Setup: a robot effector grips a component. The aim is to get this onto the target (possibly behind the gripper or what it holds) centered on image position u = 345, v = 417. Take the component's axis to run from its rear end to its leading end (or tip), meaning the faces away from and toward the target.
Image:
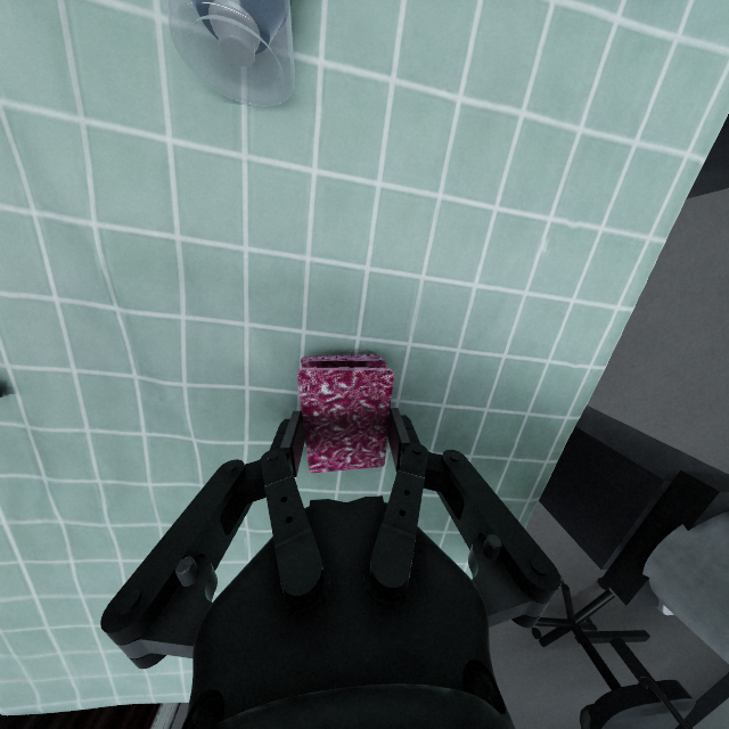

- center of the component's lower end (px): [346, 422]
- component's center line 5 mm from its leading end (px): [346, 427]
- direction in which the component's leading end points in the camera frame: [-0.07, -0.47, 0.88]
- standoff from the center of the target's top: 11.2 mm
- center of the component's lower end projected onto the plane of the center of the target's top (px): [346, 413]
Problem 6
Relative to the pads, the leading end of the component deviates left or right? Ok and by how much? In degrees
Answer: Can't tell exactly from this view: somewhere between 20 degrees left and 12 degrees right. A closer look or another angle would help.
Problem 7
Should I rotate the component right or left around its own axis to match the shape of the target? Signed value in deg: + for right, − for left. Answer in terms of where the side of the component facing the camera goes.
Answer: 0
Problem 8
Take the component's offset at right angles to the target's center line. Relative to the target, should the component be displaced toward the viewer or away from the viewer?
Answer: Away from the viewer
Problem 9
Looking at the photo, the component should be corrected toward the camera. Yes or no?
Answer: No
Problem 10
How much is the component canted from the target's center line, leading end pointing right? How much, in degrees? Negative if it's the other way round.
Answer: 0
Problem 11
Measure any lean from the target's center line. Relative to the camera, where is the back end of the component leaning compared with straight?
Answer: Away from the camera
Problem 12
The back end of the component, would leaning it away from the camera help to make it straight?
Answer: No
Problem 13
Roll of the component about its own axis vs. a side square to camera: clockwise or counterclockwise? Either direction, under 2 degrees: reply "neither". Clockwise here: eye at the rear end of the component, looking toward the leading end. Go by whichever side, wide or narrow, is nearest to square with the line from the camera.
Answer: neither
